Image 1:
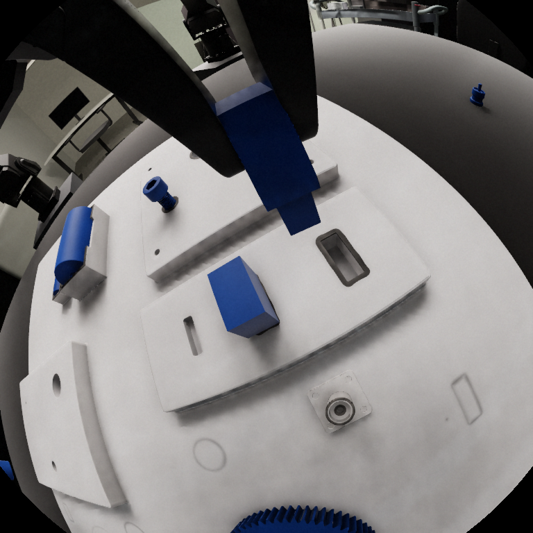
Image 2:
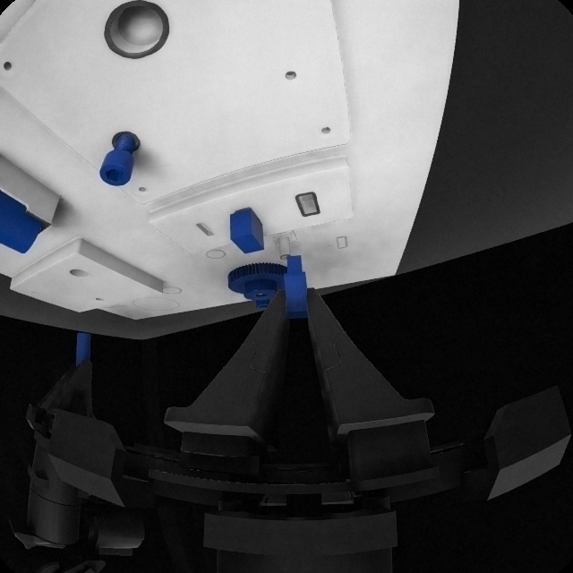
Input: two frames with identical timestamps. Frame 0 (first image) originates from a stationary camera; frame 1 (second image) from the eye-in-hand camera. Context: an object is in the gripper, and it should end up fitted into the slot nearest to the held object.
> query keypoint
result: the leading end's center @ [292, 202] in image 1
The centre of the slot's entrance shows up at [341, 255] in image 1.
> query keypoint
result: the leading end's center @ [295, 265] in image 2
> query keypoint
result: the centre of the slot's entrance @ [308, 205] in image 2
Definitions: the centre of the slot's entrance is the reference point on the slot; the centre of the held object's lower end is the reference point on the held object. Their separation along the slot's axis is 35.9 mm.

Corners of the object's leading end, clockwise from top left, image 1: [269, 186], [293, 175], [321, 222], [290, 236]
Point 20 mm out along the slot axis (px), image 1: [340, 224]
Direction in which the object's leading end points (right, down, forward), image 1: [0.38, 0.48, 0.79]
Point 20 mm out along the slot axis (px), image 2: [313, 235]
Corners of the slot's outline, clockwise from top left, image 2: [298, 196], [312, 193], [317, 212], [305, 215]
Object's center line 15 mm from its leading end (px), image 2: [297, 292]
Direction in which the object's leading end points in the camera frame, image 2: [-0.03, -0.90, 0.43]
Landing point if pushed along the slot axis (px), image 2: [288, 207]
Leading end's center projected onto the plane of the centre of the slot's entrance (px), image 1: [312, 266]

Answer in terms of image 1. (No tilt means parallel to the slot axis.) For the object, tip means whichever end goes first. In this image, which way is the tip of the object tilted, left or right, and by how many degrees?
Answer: Right, 5 degrees

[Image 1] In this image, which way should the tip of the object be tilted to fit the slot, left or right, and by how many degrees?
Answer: Left, 5 degrees

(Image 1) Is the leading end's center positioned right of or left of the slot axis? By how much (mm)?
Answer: Left, 11.3 mm

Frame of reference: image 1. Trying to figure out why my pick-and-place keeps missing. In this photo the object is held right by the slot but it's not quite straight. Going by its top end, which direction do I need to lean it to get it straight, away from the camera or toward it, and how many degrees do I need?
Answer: Toward the camera, 6°

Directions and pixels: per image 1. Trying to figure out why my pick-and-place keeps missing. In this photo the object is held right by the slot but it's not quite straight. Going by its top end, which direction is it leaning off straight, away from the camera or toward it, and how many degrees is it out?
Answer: Away from the camera, 6°

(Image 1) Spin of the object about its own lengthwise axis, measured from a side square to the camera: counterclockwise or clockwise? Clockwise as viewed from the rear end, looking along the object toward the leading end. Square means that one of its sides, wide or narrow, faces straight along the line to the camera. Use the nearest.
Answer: Counterclockwise

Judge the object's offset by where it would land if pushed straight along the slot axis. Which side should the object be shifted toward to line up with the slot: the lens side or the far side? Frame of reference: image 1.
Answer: the far side

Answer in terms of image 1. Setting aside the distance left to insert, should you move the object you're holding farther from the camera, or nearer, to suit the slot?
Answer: Farther

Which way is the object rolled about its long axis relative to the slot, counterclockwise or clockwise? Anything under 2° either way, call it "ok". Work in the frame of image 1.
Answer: Clockwise

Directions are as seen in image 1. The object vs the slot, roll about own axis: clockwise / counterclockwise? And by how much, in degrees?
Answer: Clockwise, 8°
